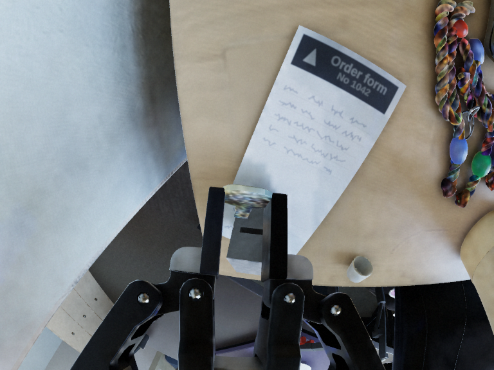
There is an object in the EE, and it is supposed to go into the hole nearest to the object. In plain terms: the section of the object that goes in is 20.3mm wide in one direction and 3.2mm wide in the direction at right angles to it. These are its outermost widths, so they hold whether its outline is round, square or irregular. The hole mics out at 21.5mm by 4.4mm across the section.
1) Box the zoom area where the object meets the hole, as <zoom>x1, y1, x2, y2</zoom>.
<zoom>160, 110, 310, 260</zoom>
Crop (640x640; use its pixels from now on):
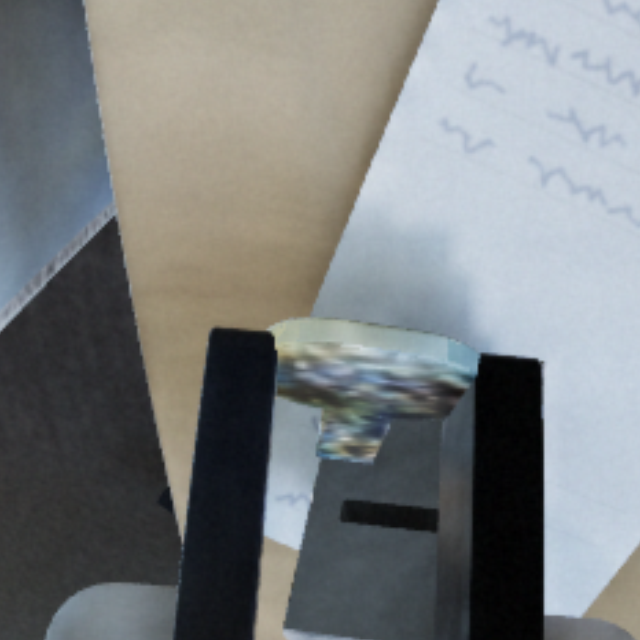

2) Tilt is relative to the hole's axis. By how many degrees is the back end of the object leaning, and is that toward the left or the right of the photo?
8°, toward the right.

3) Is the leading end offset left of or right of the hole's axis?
left

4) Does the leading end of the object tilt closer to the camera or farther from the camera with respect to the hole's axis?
farther

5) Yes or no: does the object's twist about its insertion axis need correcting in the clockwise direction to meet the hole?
Yes

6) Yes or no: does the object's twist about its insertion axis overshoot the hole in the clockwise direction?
No
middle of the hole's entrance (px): (402, 516)
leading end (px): (345, 450)
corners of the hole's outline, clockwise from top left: (343, 498), (466, 511), (462, 535), (338, 521)
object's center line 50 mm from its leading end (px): (379, 349)
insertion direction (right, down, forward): [0.12, 0.56, 0.82]
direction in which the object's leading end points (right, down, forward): [-0.09, 0.33, 0.94]
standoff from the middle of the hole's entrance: 27.1 mm
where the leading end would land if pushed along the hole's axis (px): (368, 519)
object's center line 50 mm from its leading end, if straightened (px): (277, 239)
